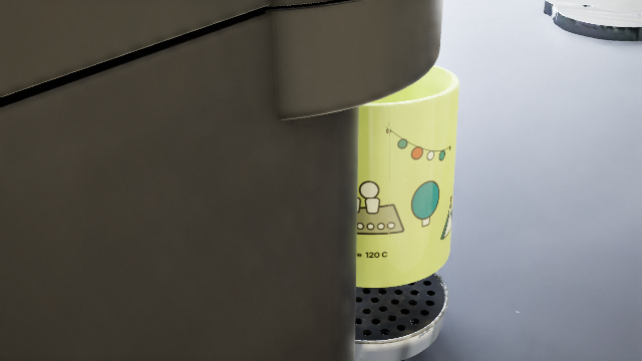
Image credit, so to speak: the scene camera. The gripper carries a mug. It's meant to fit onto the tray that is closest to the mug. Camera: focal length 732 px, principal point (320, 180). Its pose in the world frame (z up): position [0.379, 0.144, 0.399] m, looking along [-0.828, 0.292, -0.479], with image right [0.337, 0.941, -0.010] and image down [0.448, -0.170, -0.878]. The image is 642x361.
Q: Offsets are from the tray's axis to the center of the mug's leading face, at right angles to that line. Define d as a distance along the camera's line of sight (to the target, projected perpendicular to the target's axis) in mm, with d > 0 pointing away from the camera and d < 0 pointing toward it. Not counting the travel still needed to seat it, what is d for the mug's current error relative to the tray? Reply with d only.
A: 9
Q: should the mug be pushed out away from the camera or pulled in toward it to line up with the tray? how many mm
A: pulled in toward the camera, 9 mm
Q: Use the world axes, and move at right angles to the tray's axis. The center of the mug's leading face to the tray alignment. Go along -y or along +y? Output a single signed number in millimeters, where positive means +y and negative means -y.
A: -8
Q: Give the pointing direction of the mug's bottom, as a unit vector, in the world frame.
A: [0.09, -0.01, -1.00]
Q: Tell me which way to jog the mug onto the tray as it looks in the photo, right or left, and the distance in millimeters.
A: Left, 5 millimeters
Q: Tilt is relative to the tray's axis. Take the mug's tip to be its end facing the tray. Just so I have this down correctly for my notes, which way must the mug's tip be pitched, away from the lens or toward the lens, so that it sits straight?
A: Away
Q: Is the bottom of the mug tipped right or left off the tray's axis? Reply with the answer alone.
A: Right
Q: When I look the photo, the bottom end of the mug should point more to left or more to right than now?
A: left
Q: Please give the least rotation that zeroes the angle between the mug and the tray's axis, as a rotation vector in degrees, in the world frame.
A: [0, 5, 0]
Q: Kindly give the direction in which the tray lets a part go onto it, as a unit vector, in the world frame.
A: [0.00, 0.00, -1.00]
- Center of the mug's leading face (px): (372, 248)
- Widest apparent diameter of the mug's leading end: 152 px
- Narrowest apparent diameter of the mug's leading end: 74 px
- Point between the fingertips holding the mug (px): (295, 136)
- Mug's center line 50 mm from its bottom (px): (372, 164)
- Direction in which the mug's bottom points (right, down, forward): [0.03, 0.92, 0.40]
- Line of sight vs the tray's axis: 53°
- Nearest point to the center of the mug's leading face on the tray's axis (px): (364, 258)
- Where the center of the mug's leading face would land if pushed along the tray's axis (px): (371, 283)
